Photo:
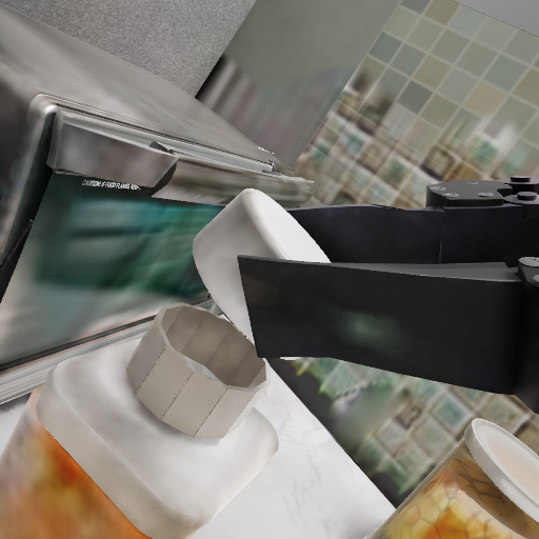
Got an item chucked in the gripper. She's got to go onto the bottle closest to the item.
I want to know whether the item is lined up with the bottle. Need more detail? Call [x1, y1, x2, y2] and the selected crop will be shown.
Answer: [50, 150, 320, 420]
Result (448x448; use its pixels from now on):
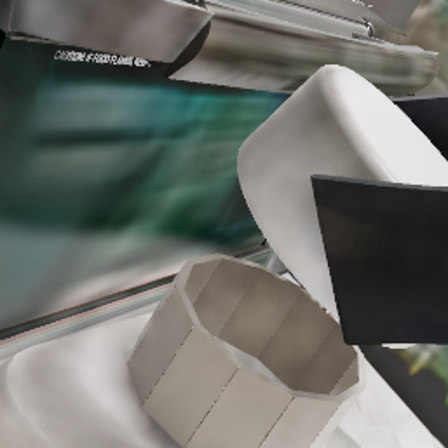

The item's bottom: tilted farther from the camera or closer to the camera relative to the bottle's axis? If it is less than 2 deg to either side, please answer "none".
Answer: none
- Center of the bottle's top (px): (275, 323)
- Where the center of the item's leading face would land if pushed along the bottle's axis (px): (274, 322)
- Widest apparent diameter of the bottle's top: 218 px
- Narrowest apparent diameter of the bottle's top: 100 px

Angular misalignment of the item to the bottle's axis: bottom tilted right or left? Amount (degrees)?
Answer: Left, 15 deg
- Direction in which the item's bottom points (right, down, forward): [-0.73, 0.62, 0.27]
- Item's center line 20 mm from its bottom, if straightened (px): (395, 144)
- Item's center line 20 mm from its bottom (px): (420, 166)
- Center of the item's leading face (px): (328, 244)
